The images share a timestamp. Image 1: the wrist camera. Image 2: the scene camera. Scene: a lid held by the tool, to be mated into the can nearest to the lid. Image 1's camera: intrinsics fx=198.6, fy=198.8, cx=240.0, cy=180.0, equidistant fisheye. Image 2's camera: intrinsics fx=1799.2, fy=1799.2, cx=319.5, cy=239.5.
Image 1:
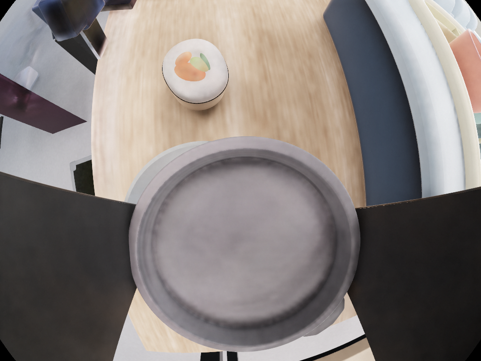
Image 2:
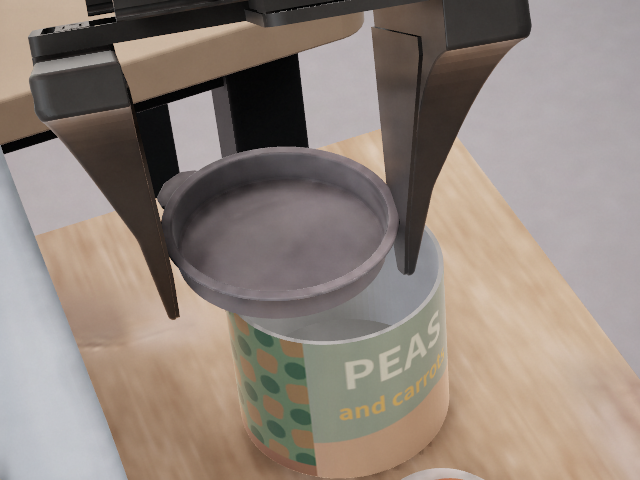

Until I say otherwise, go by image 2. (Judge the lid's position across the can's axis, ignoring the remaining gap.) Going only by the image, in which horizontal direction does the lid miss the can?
Leftward

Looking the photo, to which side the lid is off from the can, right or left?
Left

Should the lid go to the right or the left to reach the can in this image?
The right

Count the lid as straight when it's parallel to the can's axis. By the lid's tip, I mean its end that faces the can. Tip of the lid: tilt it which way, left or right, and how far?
3.0° to the right

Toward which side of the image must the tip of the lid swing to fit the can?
Right

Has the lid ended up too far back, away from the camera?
Yes
